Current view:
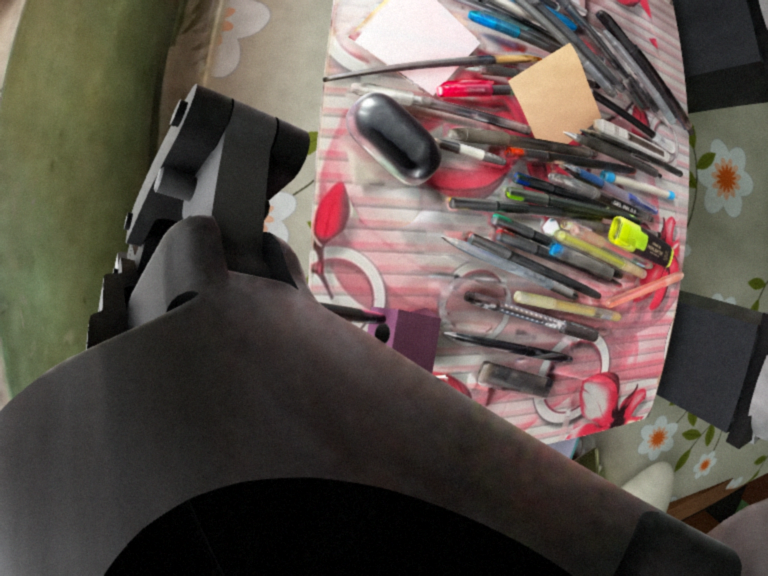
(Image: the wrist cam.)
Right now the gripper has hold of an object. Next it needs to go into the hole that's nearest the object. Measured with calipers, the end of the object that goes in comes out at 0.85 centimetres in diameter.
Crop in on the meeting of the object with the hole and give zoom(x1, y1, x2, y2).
zoom(330, 260, 430, 360)
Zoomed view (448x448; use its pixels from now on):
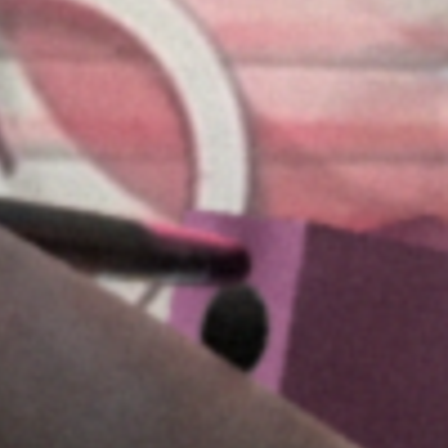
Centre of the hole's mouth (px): [234, 331]
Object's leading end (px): [238, 265]
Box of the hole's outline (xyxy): [202, 285, 267, 377]
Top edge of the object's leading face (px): [241, 240]
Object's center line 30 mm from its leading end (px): [85, 244]
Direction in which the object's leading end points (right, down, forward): [0.67, 0.15, 0.73]
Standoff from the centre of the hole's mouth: 1 mm
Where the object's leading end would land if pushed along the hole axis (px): [240, 265]

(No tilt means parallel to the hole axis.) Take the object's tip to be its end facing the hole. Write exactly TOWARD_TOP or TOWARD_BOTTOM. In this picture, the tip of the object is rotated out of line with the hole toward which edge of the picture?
TOWARD_TOP

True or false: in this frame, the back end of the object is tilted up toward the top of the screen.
False

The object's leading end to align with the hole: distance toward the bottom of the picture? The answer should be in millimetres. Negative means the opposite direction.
+10

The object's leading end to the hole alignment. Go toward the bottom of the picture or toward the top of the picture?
Down

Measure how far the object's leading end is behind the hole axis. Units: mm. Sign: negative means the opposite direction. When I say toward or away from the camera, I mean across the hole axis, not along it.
+1

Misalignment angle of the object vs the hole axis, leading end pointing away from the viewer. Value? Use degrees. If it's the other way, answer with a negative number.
+4

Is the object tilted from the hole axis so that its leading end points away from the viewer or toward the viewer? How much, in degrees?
Away, 4 deg
